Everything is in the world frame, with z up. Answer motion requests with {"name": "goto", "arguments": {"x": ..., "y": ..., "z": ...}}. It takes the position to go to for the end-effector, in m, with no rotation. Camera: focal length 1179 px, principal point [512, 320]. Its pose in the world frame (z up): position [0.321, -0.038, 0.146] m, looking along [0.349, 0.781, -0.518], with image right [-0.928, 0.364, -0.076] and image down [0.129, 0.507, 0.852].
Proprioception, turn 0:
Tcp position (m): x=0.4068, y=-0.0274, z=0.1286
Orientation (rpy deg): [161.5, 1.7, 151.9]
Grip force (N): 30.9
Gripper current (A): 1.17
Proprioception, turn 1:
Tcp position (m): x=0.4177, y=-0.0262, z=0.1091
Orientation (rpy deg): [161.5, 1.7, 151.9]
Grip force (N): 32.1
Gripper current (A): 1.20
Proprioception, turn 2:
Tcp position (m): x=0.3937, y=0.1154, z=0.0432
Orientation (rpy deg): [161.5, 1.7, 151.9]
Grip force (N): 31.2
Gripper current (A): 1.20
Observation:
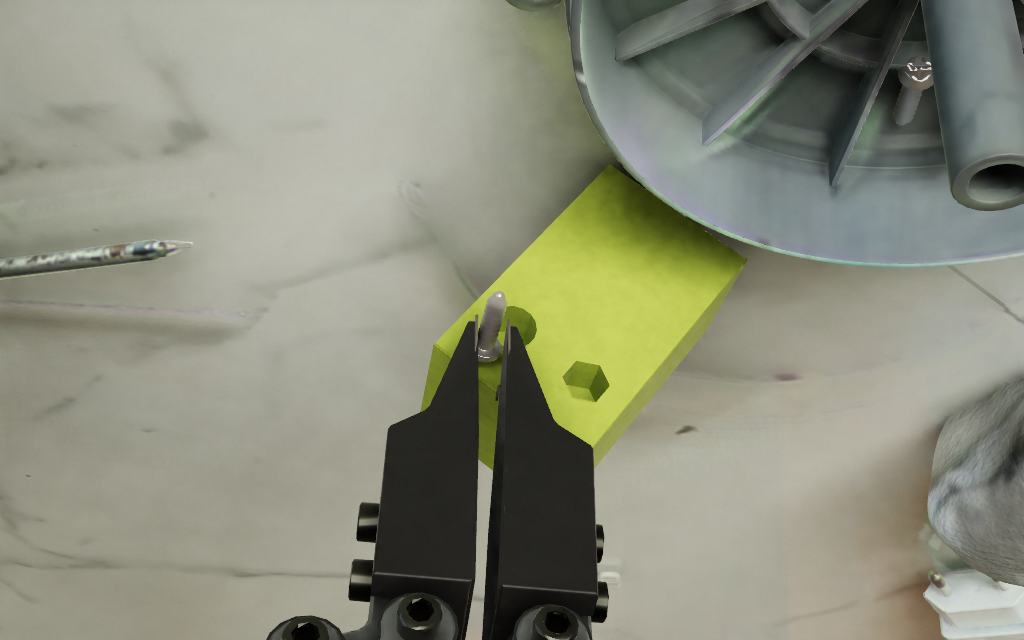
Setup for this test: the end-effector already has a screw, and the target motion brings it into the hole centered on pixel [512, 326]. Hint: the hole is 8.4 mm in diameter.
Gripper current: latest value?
1.20 A
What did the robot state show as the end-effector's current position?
x=0.3937, y=0.1154, z=0.0432
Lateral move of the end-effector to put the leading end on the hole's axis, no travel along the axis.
{"name": "goto", "arguments": {"x": 0.3894, "y": 0.1179, "z": 0.0361}}
